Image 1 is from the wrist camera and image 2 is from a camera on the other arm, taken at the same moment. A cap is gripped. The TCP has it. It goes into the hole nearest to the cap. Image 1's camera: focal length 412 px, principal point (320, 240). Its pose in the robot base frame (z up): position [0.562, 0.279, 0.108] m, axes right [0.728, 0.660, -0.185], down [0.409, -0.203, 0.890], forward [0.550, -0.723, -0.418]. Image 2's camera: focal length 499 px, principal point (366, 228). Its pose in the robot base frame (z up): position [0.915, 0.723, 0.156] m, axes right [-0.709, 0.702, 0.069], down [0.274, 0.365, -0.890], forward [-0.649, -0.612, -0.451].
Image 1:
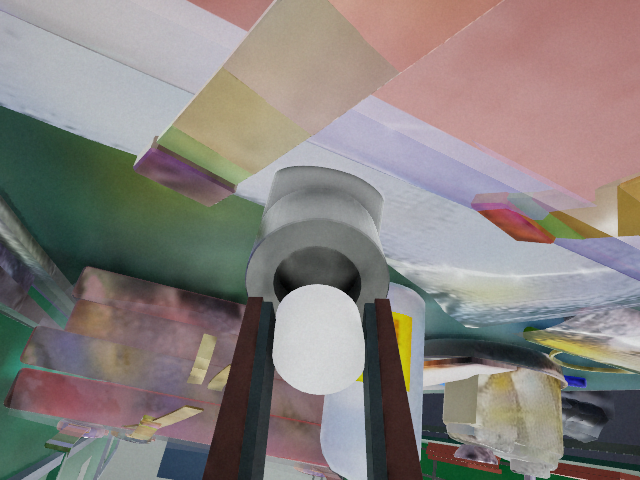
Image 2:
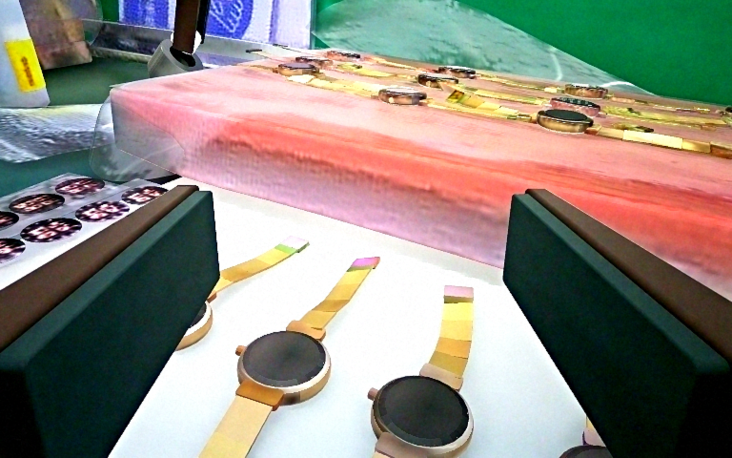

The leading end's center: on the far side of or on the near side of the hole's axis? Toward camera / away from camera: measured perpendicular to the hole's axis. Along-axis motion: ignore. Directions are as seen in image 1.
far side
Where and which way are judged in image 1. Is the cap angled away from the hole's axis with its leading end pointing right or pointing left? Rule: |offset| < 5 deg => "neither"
neither
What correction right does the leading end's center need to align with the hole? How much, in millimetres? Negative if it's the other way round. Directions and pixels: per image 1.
0
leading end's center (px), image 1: (317, 321)
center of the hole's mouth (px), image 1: (317, 285)
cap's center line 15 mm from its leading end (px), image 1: (316, 350)
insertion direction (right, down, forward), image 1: [0.00, -0.43, 0.90]
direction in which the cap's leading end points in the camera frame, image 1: [0.02, -0.41, 0.91]
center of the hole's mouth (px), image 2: (182, 56)
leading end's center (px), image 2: (182, 44)
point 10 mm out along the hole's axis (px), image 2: (187, 49)
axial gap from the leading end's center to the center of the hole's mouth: 11 mm
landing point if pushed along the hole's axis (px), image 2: (177, 52)
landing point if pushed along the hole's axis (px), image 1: (317, 301)
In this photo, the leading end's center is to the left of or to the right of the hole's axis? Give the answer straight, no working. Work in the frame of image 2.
left
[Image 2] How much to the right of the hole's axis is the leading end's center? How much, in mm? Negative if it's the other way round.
-7
